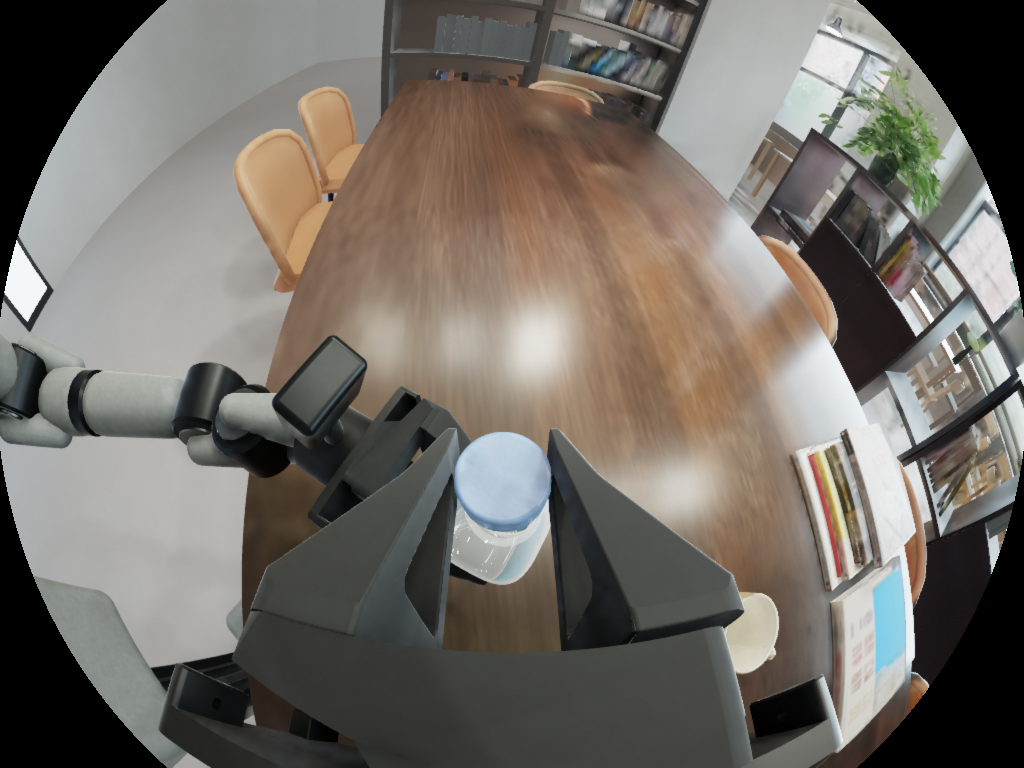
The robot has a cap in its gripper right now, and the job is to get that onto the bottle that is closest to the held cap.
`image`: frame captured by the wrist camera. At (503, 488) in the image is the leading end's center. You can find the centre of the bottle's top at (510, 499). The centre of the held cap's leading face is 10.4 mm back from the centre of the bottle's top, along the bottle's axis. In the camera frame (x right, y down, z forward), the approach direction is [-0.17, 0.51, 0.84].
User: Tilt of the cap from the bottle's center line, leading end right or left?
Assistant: right
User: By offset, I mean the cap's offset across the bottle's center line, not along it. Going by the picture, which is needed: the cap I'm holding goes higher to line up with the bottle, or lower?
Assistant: lower
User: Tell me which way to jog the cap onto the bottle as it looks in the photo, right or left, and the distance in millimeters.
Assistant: Right, 4.1 millimeters
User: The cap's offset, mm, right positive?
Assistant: -4.1 mm
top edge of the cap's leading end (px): (503, 447)
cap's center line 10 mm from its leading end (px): (503, 480)
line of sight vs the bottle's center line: 15.9°
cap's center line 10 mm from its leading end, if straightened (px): (508, 480)
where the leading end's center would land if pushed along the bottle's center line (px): (499, 495)
